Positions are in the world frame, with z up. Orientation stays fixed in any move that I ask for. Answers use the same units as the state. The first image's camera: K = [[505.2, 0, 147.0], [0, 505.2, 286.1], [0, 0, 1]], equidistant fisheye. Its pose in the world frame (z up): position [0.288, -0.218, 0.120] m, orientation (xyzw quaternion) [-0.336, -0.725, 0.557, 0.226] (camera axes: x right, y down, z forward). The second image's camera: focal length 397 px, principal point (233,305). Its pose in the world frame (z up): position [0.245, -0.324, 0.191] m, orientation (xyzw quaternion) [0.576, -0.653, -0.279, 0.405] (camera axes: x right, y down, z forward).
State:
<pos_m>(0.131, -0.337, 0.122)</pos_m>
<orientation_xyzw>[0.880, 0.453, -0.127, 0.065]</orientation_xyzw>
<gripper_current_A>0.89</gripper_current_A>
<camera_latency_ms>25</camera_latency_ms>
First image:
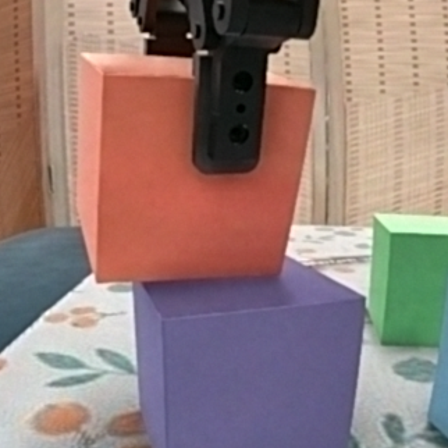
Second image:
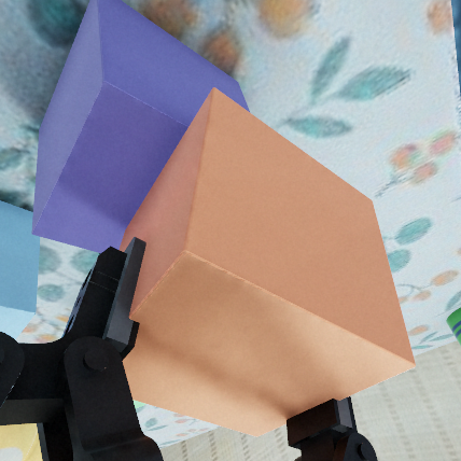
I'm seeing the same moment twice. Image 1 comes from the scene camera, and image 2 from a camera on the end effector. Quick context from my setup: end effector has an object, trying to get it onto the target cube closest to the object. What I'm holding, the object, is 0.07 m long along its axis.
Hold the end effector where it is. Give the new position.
(0.131, -0.337, 0.122)

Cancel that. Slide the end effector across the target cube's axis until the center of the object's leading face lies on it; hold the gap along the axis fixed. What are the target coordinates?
(0.132, -0.304, 0.122)
